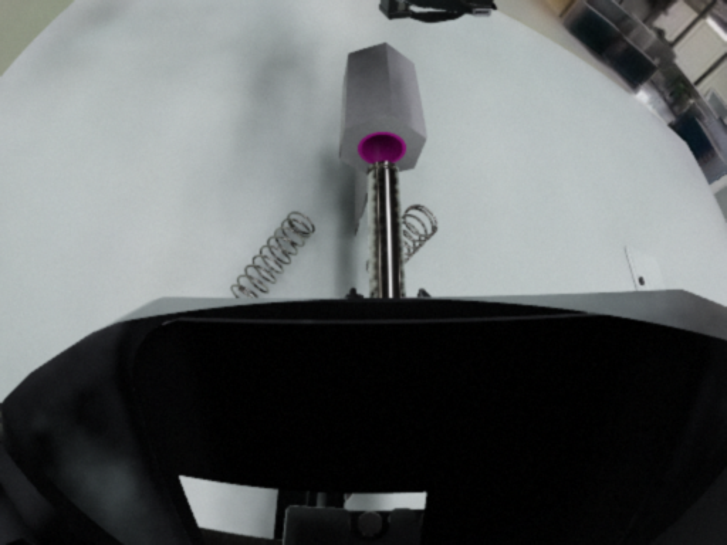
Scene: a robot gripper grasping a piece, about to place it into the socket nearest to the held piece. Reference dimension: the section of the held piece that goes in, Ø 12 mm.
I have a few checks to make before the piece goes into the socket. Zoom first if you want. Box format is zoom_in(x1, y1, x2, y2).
zoom_in(320, 90, 520, 290)
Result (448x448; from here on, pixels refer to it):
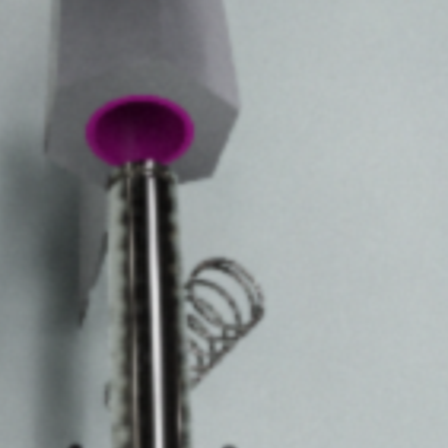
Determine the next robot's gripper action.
Tilt the piece's back end 4.3° toward the camera, pivoting on its leading end. Shift the piece 3.8 mm toward the camera. Then push it straight in.
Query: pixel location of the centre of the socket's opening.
(139, 134)
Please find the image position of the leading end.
(141, 178)
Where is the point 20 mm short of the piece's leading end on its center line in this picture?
(146, 279)
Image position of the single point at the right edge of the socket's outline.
(186, 132)
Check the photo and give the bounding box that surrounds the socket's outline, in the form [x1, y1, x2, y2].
[93, 101, 186, 164]
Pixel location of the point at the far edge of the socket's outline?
(141, 164)
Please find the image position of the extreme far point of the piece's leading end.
(142, 198)
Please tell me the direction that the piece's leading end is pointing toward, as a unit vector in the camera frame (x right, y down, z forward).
[-0.01, -0.93, 0.36]
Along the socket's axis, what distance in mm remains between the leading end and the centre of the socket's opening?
7.2 mm
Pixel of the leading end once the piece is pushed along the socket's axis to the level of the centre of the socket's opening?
(140, 148)
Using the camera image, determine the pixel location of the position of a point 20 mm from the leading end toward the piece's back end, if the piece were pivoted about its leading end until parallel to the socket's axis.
(145, 274)
